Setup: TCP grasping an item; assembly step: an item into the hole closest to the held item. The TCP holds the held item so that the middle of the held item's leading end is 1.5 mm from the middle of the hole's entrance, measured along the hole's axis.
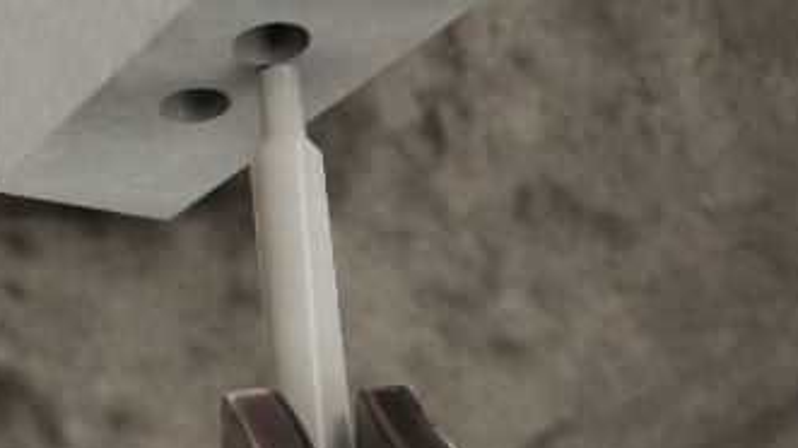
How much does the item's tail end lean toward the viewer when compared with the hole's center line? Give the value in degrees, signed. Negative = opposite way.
-1

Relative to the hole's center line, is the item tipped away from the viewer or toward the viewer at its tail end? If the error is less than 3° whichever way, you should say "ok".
ok

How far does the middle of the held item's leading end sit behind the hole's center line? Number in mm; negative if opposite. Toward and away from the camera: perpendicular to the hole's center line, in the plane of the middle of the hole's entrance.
+6.2

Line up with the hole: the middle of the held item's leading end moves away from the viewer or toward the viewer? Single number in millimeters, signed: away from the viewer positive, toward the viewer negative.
-6.2

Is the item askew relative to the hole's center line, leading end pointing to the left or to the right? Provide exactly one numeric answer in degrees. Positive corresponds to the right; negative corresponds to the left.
+1
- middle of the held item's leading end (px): (277, 75)
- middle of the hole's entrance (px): (270, 44)
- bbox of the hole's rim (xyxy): [230, 22, 310, 64]
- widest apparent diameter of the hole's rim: 81 px
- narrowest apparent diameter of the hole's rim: 40 px
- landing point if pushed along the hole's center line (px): (276, 65)
